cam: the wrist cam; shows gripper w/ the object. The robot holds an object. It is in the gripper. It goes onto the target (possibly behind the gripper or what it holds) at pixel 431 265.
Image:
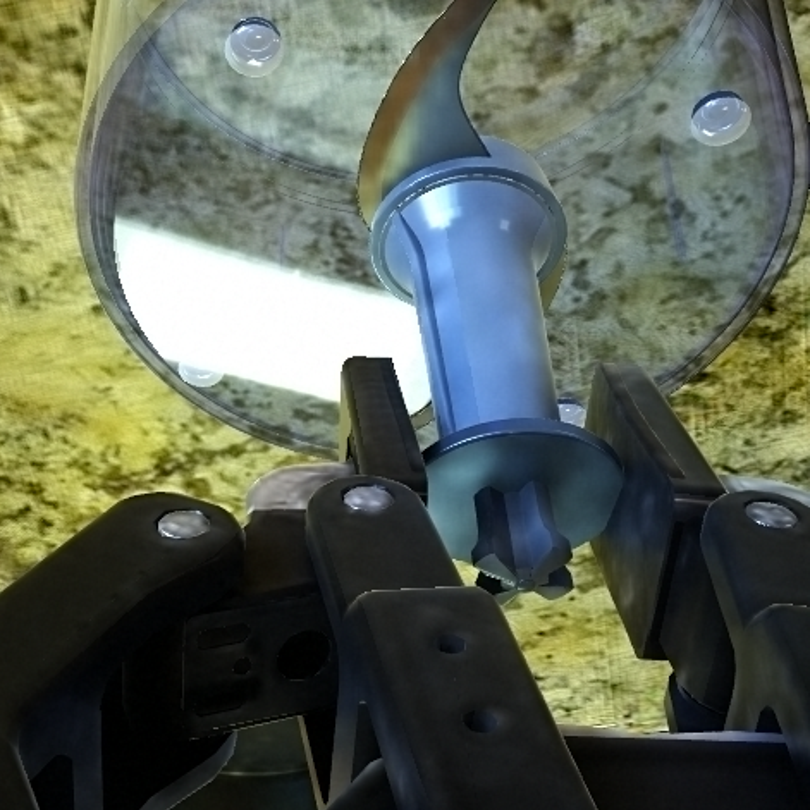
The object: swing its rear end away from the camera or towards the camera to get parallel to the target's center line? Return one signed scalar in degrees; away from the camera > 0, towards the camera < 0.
0
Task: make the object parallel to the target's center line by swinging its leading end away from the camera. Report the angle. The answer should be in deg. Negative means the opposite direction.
0
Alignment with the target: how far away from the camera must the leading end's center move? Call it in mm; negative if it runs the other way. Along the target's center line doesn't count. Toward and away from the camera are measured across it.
15
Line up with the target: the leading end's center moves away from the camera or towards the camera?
Away
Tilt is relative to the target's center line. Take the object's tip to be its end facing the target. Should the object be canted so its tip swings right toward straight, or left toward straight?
Right
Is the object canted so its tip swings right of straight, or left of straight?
Left
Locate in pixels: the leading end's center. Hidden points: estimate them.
(460, 203)
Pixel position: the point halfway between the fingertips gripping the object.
(489, 424)
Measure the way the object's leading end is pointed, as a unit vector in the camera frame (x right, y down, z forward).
[0.00, -0.75, 0.66]
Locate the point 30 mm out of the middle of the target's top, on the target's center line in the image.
(439, 404)
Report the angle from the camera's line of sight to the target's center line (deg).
43
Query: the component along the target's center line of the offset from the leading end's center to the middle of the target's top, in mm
3
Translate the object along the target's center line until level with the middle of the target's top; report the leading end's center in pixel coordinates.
(459, 191)
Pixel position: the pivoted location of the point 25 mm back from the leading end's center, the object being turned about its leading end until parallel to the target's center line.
(471, 321)
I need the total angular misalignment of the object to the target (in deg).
3
